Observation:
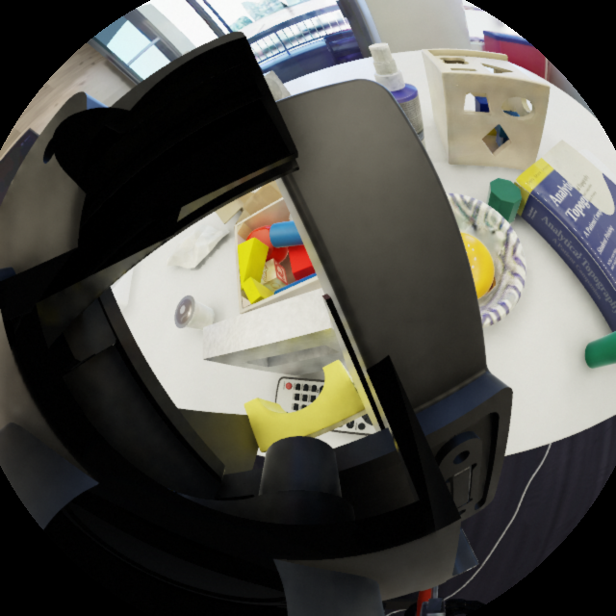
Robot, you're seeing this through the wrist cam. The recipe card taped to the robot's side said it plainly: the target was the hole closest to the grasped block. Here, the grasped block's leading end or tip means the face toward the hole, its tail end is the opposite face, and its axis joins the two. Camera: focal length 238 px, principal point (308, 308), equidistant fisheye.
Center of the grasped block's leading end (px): (297, 387)
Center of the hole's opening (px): (291, 357)
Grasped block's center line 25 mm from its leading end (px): (314, 427)
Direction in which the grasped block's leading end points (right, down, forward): [-0.36, -0.75, 0.56]
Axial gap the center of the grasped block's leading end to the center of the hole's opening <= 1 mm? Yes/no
No
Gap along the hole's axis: 2.31 cm
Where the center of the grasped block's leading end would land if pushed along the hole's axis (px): (293, 349)
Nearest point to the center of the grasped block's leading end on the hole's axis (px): (295, 390)
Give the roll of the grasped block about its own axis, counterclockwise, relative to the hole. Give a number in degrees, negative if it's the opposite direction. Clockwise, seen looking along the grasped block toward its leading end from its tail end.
-8
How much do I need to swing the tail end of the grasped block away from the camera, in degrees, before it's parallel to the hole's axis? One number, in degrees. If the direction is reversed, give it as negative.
14
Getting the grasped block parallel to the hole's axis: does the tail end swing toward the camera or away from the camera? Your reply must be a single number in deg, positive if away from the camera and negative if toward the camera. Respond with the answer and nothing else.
14
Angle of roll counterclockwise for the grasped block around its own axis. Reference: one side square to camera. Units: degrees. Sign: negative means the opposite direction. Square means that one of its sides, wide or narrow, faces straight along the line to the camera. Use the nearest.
15
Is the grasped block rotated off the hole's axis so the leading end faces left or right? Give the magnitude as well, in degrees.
Left, 14°
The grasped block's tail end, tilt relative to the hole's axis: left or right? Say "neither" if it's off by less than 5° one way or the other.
Right
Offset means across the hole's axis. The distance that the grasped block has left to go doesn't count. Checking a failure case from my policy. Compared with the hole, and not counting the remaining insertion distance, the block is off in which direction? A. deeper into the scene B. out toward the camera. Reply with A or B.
B
